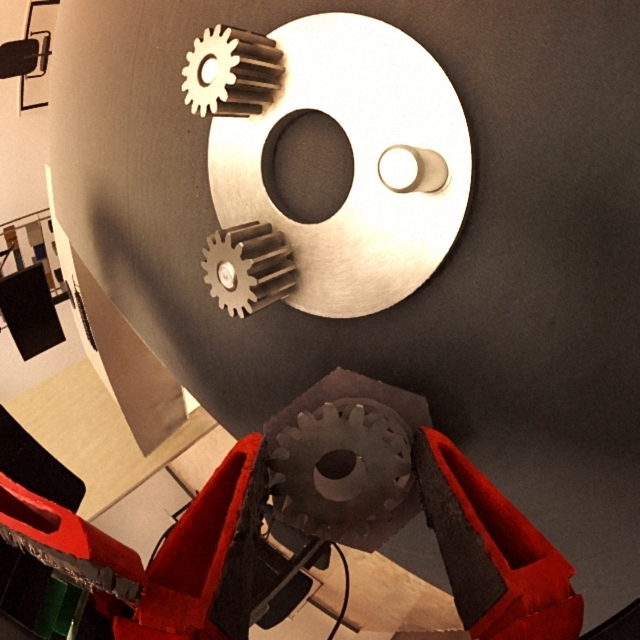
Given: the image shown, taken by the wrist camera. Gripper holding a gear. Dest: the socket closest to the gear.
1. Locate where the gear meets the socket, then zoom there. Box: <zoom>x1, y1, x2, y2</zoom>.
<zoom>240, 330, 490, 580</zoom>
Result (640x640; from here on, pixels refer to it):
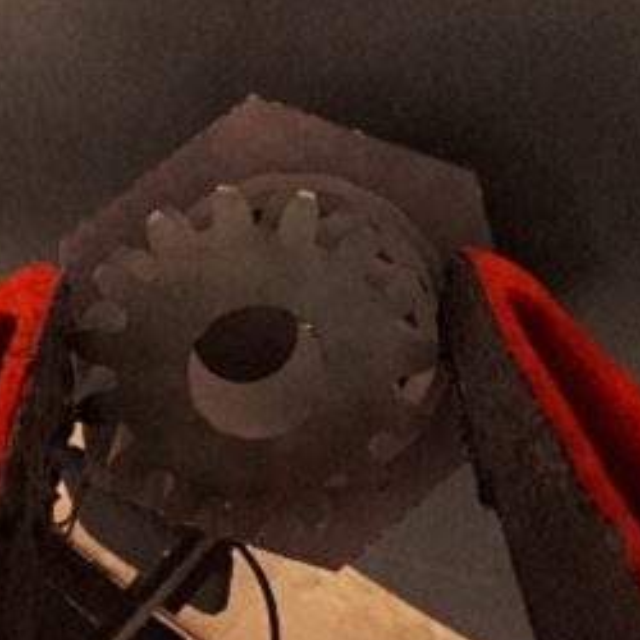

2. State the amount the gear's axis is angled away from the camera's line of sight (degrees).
11.2°

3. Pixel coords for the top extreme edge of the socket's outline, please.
[291, 188]

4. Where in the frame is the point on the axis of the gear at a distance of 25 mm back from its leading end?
[256, 372]

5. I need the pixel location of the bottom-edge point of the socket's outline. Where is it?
[297, 476]

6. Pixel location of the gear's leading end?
[244, 332]

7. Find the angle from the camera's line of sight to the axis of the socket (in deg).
5.9°

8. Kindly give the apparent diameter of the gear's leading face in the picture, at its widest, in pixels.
298 px

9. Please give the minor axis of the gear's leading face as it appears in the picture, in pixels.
283 px

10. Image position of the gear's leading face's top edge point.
[244, 184]

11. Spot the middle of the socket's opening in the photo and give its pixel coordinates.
[295, 331]

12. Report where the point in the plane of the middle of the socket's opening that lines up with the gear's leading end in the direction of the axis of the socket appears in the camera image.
[243, 333]

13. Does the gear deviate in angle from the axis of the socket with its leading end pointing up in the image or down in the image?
Up

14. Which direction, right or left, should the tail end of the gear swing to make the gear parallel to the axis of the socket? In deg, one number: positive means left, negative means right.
1.0
